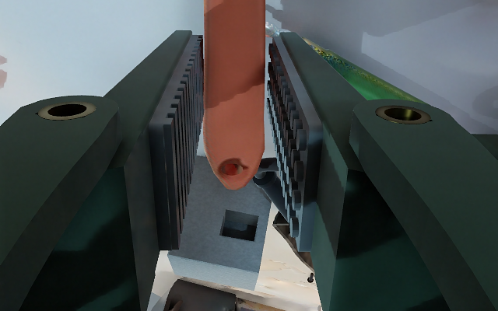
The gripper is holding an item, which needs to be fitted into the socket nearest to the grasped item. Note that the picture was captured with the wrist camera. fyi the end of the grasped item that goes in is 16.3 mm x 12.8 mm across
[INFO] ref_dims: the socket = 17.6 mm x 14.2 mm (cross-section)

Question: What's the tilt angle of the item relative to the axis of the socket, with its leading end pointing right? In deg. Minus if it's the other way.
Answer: -1
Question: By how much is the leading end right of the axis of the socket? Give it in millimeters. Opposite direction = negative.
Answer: -3.9
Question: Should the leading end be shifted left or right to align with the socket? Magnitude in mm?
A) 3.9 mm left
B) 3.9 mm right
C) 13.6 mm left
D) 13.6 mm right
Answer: B
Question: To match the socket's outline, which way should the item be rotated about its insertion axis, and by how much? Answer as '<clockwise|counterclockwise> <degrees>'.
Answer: clockwise 12
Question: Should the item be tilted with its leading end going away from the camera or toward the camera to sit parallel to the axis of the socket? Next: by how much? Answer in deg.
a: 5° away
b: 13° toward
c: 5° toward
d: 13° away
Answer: a
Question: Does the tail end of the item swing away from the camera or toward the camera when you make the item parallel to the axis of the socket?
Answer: toward
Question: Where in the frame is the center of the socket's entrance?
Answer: (239,225)
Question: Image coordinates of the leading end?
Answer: (233,176)
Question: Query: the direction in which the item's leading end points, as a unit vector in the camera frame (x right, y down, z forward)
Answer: [-0.07, 0.56, 0.83]
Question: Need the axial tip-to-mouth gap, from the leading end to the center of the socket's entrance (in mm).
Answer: 55.2
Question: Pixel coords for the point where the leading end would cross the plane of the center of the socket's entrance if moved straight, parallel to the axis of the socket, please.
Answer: (231,224)
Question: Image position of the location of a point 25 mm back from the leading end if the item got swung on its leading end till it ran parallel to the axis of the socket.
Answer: (235,143)
